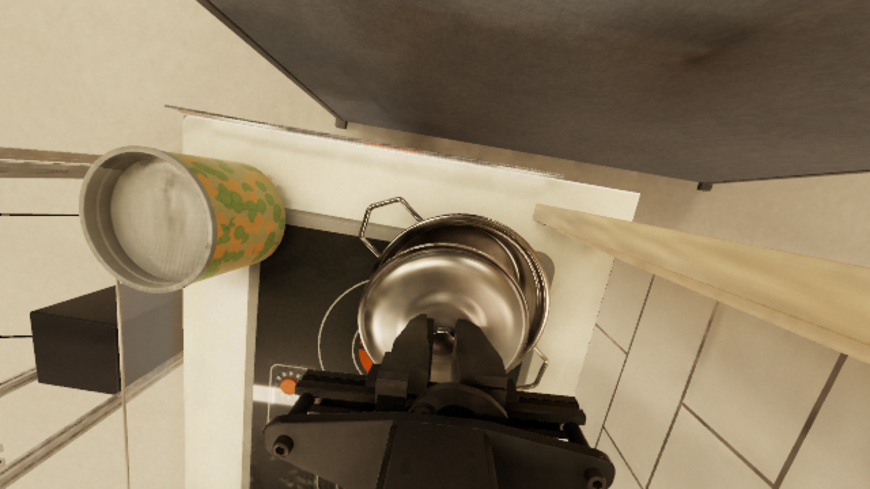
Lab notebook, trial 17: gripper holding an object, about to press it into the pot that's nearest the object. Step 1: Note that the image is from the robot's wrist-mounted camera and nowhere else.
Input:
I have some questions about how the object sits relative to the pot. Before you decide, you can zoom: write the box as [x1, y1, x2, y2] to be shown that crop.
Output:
[240, 99, 630, 489]
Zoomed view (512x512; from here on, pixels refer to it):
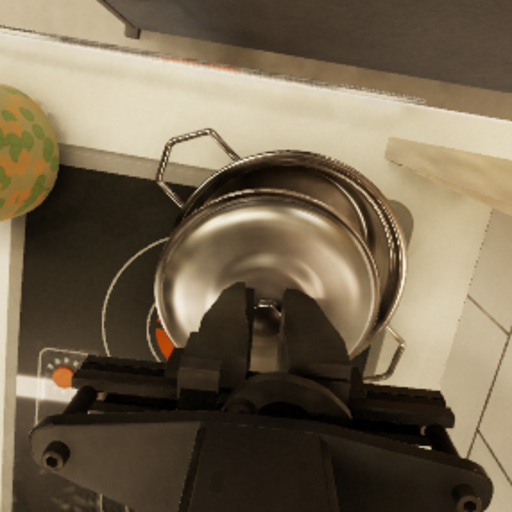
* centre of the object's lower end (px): (266, 296)
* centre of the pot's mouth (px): (286, 270)
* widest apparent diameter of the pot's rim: 225 px
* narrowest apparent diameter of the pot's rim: 209 px
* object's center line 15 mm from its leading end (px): (265, 317)
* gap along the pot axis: 5.8 mm
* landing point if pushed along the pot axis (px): (266, 289)
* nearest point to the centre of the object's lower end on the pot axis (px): (287, 276)
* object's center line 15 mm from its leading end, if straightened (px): (266, 315)

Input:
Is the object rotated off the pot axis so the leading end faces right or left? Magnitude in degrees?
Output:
right, 1°

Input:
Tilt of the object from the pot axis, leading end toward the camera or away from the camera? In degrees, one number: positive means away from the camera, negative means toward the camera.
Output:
-3

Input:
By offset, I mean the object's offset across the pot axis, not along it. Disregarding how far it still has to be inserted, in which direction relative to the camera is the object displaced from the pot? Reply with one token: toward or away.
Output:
away

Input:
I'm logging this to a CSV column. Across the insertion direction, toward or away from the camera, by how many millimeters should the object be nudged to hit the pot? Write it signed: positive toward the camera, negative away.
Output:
7.9
